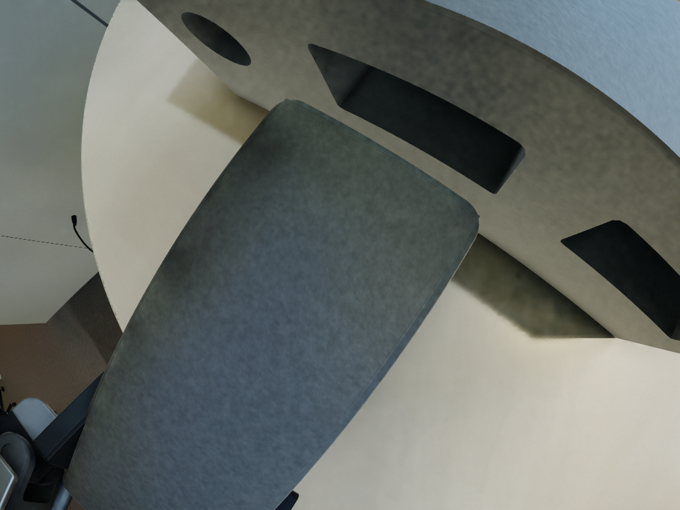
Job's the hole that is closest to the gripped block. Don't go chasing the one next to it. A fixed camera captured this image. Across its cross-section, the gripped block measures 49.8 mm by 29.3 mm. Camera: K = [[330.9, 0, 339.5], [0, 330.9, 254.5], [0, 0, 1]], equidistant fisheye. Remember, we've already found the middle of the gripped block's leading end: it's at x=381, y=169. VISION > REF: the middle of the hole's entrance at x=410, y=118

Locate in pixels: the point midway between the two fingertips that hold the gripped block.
x=208, y=429

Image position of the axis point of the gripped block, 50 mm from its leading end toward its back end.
x=258, y=345

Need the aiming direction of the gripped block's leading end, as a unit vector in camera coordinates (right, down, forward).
[0.57, -0.82, 0.07]

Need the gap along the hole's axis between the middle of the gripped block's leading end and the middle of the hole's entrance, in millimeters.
12.4 mm

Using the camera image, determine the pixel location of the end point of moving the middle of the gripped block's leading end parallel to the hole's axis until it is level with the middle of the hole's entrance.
x=409, y=129

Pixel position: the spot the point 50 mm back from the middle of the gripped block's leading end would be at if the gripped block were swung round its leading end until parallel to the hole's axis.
x=266, y=340

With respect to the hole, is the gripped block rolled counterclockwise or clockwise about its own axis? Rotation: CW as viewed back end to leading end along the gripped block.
clockwise

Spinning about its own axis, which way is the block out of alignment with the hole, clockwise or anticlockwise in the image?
It's out clockwise.

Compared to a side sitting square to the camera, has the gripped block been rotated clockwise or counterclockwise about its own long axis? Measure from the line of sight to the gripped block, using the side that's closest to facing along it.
counterclockwise

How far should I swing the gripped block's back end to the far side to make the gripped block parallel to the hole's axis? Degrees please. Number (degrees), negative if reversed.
7

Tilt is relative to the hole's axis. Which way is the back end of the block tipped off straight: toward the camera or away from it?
The back end is tipped toward the camera.

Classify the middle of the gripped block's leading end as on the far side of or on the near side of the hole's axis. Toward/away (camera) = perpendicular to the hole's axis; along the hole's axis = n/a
far side

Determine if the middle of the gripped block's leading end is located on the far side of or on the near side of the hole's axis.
far side
